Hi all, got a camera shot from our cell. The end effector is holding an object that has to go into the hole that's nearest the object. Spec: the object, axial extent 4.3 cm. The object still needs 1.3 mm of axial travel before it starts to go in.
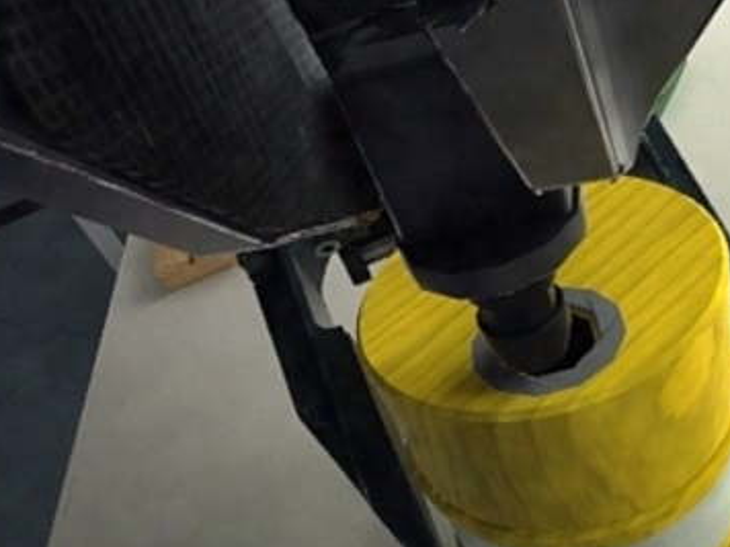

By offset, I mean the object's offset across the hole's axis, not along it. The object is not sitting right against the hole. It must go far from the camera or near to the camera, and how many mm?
Far from the camera, by 2.9 mm.
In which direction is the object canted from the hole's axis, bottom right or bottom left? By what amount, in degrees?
Right, 1°
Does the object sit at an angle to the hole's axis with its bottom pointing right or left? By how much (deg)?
Right, 1°
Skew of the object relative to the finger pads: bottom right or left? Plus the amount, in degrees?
Right, 1°
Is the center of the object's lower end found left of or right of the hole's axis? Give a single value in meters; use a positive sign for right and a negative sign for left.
-0.0022
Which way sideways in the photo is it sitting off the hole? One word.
left
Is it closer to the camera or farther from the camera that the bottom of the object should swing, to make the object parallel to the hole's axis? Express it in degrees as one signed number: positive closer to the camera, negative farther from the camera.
1
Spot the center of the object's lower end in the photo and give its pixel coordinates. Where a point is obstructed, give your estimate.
[534, 348]
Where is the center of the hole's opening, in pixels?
[547, 337]
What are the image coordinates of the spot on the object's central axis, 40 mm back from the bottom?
[438, 70]
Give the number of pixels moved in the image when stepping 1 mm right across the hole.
7.1
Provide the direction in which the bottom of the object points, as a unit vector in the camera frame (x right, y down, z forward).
[0.24, 0.70, 0.67]
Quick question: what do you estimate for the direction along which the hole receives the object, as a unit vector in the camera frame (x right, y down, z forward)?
[0.24, 0.72, 0.65]
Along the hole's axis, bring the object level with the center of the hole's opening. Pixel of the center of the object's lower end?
[536, 355]
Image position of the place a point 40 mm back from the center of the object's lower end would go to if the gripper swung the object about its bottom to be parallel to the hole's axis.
[441, 66]
